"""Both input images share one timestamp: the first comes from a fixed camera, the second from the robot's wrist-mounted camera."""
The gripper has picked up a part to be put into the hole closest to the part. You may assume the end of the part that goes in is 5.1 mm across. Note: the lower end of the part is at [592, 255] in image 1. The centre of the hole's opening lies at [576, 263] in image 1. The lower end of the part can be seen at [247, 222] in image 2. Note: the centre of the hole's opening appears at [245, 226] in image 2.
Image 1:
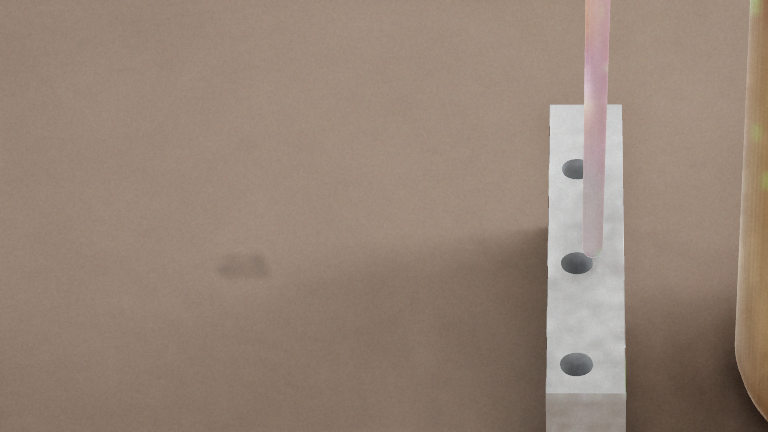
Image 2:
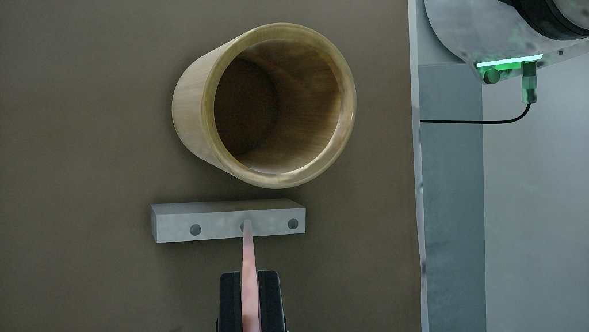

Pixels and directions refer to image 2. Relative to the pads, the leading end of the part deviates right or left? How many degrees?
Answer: Right, 1°

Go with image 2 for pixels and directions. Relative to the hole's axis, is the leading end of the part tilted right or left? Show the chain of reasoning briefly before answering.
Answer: Leading end at [247, 222]
50 mm back along its center line: [248, 238]
If it were straight, that would be at [269, 238]
The difference has a component of 20.4 px left
At about 1.69 px/mm, that's 20.4 / 1.69 = 12.1 mm
Its back end leans asin(12.1 / 50) = 14° that way, so its leading end points right
Answer: Right

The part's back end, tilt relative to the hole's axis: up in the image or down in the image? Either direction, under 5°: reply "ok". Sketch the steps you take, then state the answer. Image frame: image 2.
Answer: Leading end at [247, 222]
50 mm back along its center line: [248, 238]
If it were straight, that would be at [269, 238]
The difference has a component of 1.7 px up in the image
At about 1.72 px/mm, that's 1.7 / 1.72 = 1.0 mm
Its back end leans asin(1.0 / 50) = 1° that way, so its leading end points down in the image
Answer: ok

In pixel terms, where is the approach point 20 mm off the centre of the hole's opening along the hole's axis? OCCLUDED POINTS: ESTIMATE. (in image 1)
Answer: [576, 200]

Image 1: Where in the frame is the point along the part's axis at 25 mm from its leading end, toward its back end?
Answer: [594, 160]

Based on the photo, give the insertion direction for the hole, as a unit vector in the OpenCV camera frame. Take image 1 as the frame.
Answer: [0.05, 0.74, 0.68]

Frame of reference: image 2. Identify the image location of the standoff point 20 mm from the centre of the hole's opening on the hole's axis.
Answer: [253, 233]

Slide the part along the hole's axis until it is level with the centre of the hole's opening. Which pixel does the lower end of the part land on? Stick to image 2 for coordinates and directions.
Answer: [246, 221]

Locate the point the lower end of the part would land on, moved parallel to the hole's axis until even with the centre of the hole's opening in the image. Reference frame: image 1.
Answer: [592, 264]
